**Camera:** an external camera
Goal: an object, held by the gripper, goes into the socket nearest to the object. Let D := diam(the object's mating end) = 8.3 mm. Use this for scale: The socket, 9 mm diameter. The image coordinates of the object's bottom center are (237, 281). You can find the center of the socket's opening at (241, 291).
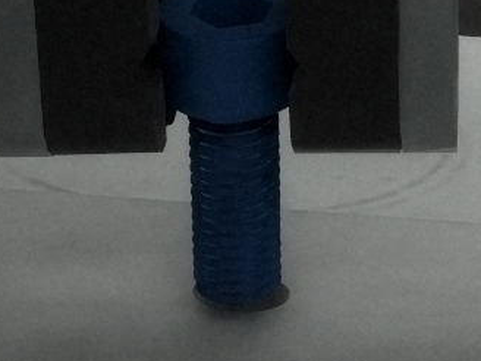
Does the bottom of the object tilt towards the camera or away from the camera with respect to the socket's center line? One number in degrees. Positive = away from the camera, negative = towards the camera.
9
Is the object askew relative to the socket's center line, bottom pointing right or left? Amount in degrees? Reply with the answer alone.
4° right
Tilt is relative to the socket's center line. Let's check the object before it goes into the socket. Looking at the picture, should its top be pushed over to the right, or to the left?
Right
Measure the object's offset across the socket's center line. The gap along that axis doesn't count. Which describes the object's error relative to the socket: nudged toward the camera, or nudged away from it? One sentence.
It's nudged toward the camera.
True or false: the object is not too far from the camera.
True
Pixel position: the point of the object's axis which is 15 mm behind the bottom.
(233, 141)
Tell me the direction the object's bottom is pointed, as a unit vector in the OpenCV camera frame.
[-0.02, 0.90, 0.44]
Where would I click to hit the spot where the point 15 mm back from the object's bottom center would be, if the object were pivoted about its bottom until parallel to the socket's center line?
(245, 130)
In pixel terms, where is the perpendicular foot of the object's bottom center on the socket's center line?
(242, 268)
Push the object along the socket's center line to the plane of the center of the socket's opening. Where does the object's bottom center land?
(236, 304)
